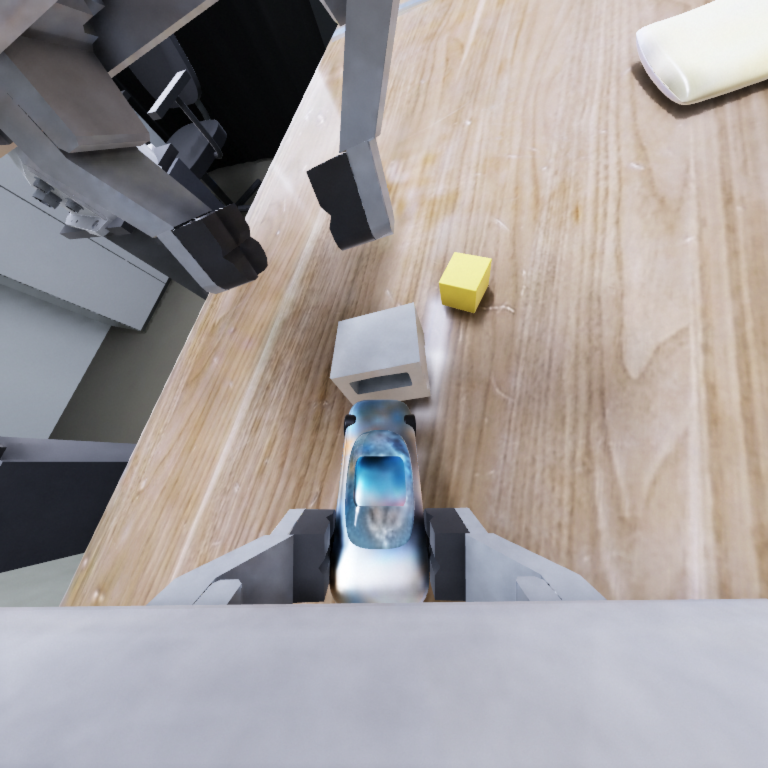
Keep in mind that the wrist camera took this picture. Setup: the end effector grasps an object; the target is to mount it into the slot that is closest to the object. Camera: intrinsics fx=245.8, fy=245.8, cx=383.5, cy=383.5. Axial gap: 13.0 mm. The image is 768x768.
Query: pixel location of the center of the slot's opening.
(380, 383)
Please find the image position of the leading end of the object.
(380, 400)
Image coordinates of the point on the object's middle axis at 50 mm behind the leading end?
(379, 507)
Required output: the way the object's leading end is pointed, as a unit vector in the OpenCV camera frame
[-0.01, -0.73, 0.69]
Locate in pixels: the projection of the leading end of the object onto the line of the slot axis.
(380, 404)
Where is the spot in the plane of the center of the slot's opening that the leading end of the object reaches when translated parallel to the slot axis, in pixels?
(380, 378)
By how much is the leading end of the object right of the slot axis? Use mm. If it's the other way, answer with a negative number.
-0.2
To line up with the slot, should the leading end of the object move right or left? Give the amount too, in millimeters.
Right, 0.2 mm
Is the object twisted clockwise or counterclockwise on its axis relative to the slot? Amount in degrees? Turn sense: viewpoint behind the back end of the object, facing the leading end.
Clockwise, 18 degrees
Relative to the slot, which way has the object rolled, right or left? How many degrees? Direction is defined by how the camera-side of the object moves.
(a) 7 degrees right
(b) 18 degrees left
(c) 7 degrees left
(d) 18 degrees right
d
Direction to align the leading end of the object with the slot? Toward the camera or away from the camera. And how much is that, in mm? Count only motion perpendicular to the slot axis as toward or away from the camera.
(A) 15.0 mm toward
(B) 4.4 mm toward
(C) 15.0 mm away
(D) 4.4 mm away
D
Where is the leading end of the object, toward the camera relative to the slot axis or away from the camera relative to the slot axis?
Toward
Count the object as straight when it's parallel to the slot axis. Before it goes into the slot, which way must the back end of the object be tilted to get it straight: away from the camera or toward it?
The back end must be tilted 9° away from the camera.
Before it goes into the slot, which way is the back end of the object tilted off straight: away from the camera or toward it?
The back end is tilted 9° toward the camera.
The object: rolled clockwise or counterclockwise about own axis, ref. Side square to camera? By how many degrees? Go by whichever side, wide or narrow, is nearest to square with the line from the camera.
0 degrees
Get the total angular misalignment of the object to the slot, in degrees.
9 degrees
